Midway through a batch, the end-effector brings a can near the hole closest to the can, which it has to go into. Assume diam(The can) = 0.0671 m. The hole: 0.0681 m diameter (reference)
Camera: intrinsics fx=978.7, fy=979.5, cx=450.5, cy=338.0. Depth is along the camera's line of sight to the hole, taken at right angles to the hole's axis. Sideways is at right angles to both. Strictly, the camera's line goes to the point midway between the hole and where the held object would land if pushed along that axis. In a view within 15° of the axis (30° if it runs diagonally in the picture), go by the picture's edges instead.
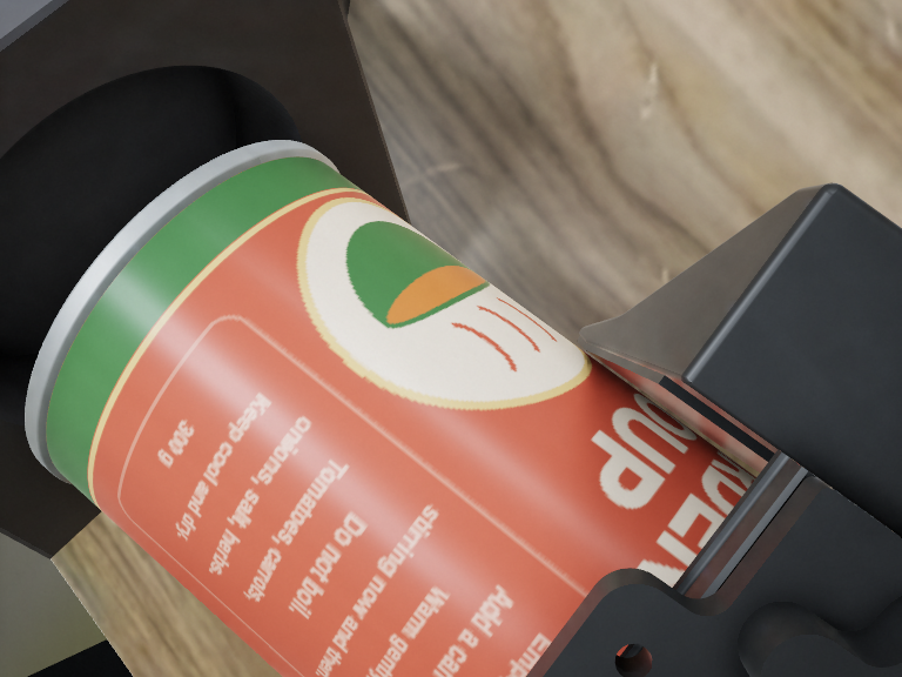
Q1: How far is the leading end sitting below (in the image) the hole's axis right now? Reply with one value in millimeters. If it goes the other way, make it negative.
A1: 0.6
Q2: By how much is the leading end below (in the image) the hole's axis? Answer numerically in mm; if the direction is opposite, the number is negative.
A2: 0.6
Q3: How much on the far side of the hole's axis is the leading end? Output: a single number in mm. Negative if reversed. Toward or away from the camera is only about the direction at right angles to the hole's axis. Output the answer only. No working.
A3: 7.8
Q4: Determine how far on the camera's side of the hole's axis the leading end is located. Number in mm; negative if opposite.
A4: -7.8
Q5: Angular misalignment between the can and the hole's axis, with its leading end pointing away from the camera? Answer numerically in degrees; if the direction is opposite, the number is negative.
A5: -10
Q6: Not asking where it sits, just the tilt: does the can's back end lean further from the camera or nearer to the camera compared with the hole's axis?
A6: further
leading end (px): [197, 314]
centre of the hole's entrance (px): [145, 260]
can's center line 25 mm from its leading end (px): [308, 404]
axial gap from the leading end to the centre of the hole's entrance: 9.1 mm
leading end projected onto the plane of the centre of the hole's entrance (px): [165, 284]
